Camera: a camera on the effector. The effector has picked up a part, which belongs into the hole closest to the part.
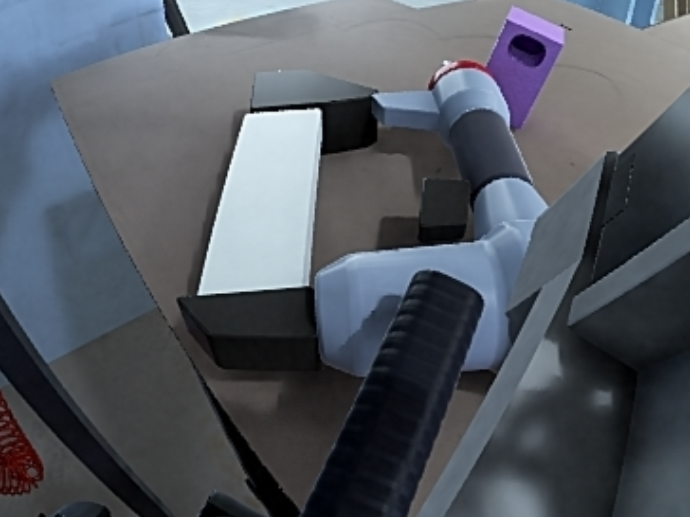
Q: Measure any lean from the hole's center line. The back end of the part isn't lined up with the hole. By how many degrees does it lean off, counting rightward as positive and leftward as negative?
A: -4°
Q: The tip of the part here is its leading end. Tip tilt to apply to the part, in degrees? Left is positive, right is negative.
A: +4°
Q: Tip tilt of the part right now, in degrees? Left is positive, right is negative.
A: -4°
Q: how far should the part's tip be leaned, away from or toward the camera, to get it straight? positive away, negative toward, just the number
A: +2°
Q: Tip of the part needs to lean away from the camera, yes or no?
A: Yes
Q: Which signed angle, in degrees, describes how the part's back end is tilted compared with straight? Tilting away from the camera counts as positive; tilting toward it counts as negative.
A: +2°
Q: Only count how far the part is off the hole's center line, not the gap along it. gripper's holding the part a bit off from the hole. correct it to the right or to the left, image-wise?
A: to the right
